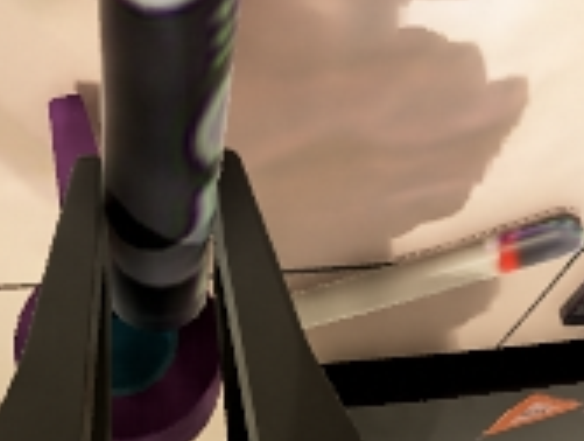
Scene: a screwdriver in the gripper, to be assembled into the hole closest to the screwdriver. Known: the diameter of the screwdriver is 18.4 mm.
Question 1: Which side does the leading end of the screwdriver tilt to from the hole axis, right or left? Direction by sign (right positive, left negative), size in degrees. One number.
-4

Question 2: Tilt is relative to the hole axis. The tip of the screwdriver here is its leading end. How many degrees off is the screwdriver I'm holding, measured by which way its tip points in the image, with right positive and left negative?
-4°

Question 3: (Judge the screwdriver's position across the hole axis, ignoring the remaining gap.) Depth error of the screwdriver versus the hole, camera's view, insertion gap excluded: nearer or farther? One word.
farther

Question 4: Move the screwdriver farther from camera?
No

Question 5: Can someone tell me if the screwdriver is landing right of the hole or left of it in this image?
It's landing right of it.
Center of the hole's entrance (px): (117, 338)
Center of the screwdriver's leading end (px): (157, 288)
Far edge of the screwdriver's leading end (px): (148, 244)
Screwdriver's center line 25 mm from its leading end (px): (159, 218)
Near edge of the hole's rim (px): (126, 388)
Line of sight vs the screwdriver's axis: 25°
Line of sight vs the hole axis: 23°
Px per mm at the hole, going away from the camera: 5.1
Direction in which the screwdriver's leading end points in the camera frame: [-0.05, 0.51, 0.86]
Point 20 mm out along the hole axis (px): (104, 291)
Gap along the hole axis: 3.1 mm
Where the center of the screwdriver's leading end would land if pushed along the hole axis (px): (158, 295)
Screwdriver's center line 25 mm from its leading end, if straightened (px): (148, 219)
